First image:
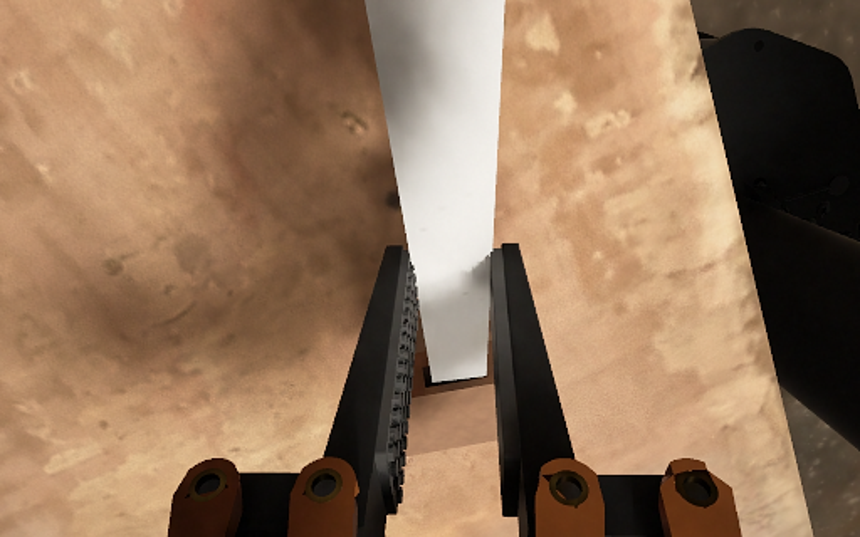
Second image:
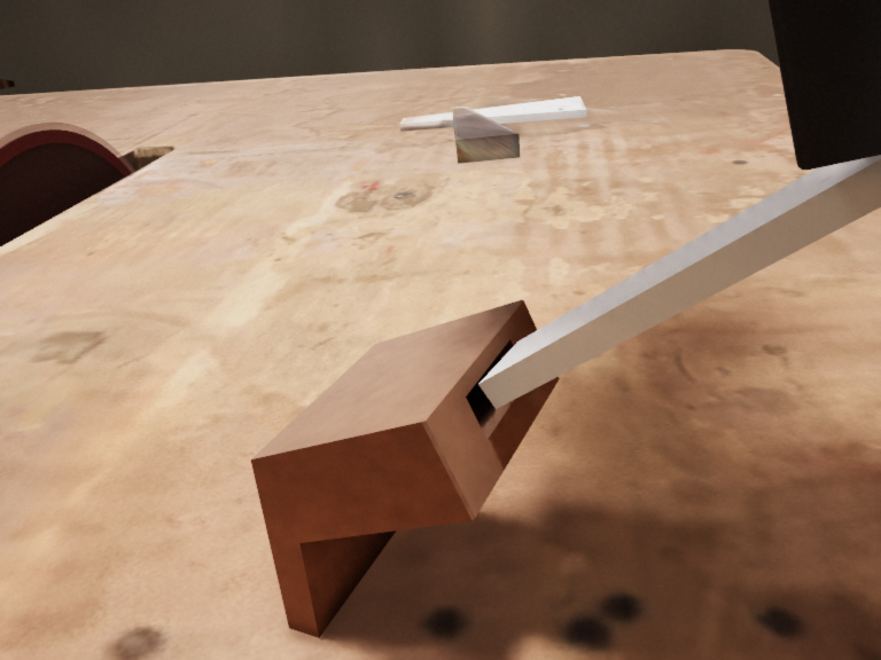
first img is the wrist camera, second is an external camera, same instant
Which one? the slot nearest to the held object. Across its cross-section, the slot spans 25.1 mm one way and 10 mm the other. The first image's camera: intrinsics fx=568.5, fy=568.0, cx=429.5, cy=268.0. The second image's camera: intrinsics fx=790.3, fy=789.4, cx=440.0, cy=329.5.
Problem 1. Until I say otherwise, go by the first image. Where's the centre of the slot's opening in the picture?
(454, 372)
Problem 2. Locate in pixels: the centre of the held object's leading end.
(458, 372)
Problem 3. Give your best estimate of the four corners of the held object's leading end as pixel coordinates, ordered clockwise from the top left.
(431, 368), (483, 361), (486, 375), (432, 382)
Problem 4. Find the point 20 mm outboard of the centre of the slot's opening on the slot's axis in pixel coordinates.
(451, 341)
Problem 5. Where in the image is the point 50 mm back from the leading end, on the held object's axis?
(454, 313)
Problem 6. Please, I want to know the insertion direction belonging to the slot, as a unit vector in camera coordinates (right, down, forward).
[0.09, 0.71, 0.70]
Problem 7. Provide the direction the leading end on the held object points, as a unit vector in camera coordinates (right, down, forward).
[0.07, 0.52, 0.85]
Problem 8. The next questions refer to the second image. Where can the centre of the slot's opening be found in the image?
(499, 387)
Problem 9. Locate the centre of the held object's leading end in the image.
(507, 373)
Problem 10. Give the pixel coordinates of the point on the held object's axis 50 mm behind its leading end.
(731, 249)
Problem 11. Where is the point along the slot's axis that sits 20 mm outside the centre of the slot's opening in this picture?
(587, 366)
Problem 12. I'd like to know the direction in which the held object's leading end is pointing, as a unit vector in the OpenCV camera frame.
[-0.69, 0.44, 0.57]
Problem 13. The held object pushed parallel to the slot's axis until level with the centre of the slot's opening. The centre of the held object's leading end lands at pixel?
(491, 377)
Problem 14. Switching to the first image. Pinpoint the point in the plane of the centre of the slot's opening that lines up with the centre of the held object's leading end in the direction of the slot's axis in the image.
(458, 377)
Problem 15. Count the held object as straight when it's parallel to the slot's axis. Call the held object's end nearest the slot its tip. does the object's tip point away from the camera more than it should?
yes
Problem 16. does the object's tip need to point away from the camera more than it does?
no
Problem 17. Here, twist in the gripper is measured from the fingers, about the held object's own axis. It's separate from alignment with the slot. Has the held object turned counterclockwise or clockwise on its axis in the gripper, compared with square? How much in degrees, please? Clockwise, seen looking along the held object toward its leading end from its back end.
counterclockwise, 7 degrees
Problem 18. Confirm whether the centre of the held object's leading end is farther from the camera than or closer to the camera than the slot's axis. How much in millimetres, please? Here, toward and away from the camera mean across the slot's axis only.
closer, 2.8 mm
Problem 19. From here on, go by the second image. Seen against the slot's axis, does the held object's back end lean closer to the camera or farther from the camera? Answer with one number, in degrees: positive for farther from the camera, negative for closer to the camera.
-4
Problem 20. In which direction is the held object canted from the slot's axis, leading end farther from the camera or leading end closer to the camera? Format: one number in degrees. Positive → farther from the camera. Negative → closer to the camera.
4
